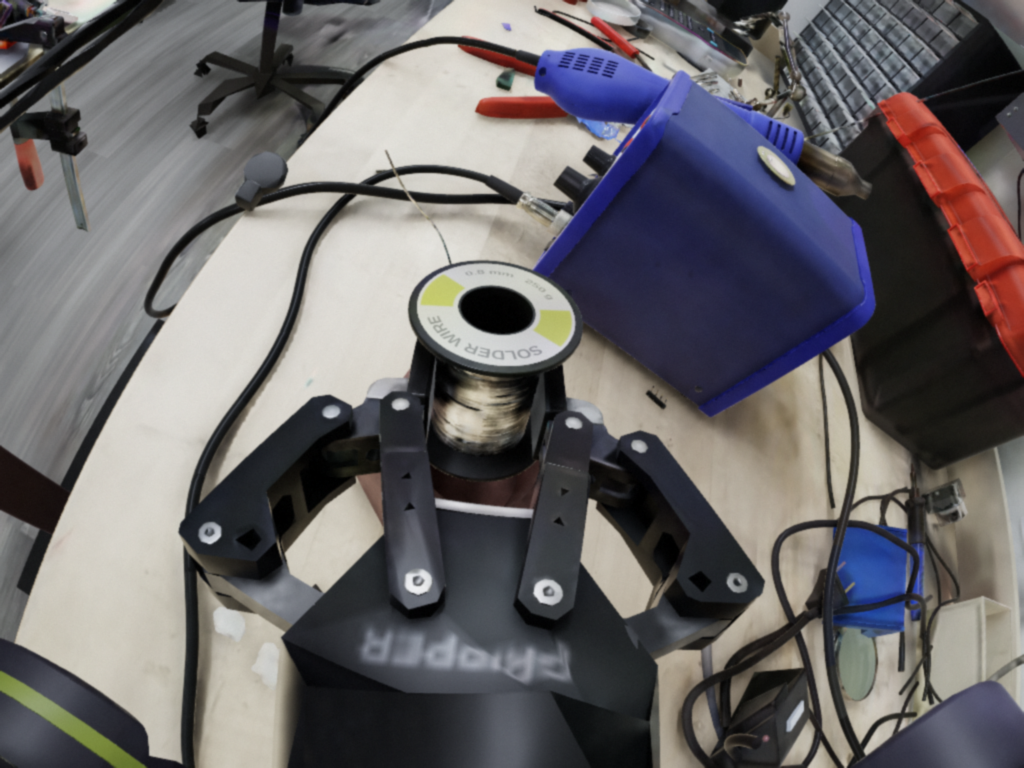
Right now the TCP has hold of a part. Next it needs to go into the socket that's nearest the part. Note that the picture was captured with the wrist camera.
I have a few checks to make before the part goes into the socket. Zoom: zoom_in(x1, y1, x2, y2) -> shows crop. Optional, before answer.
zoom_in(270, 40, 820, 590)
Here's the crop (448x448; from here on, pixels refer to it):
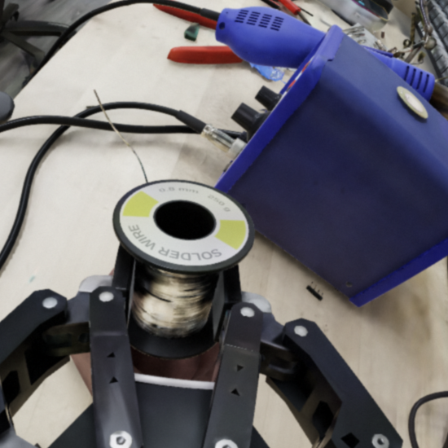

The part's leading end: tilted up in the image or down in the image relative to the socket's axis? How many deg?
17° down

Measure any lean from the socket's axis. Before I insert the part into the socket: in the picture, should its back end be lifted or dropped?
Dropped

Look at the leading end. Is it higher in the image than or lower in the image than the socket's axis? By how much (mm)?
3.6 mm higher

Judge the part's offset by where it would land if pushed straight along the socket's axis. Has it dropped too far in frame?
No

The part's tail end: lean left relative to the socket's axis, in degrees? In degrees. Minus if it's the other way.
14

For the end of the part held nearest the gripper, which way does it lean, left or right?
left
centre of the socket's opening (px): [170, 327]
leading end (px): [169, 310]
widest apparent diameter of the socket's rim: 114 px
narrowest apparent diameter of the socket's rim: 100 px
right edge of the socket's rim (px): [222, 334]
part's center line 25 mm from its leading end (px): [175, 273]
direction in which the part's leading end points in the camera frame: [-0.15, 0.68, 0.71]
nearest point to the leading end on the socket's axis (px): [179, 319]
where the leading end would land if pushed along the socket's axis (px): [161, 318]
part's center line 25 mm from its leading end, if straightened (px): [190, 289]
